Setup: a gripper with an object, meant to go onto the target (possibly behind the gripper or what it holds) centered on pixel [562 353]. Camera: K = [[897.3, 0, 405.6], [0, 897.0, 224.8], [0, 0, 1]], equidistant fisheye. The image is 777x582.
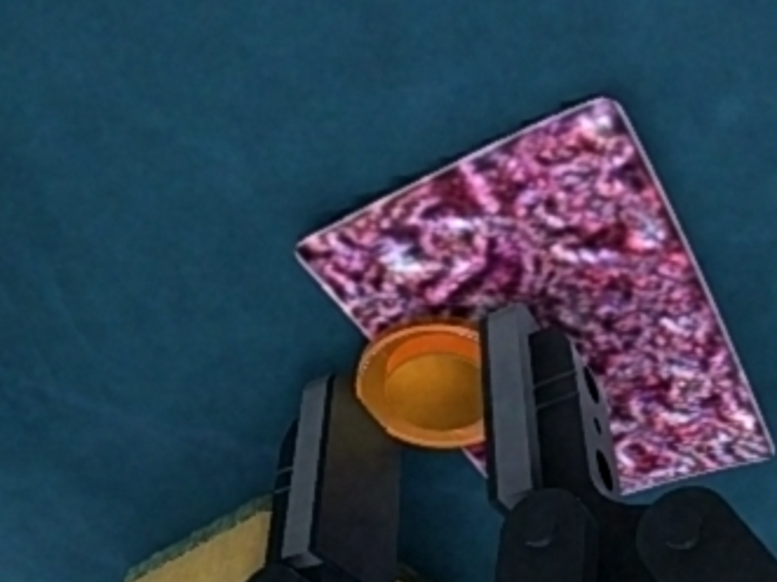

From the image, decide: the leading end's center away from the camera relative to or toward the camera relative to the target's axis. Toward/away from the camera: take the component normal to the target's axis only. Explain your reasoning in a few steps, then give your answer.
Leading end at [441, 374], target at [562, 353]
Gap along the axis ≈ 2.9 mm
Pushed straight on, it lands at [442, 362]
Its miss has a component of 10.9 px away from the camera
Scale that way ≈ 4.04 px/mm
Offset = 10.9 / 4.04 = 2.7 mm
Answer: away

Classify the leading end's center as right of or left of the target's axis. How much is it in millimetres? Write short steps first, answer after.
Leading end at [441, 374], target at [562, 353]
Gap along the axis ≈ 2.9 mm
Pushed straight on, it lands at [442, 362]
Its miss has a component of 119.5 px left
Scale that way ≈ 5.61 px/mm
Offset = 119.5 / 5.61 = 21.3 mm
Answer: 21.3 mm left

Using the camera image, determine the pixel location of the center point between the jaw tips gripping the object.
[436, 402]

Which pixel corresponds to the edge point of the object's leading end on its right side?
[524, 374]

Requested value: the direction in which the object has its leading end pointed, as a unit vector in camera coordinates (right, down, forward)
[0.08, -0.58, 0.81]

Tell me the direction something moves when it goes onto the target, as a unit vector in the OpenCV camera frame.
[0.09, -0.58, 0.81]

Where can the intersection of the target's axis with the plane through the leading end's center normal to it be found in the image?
[563, 364]
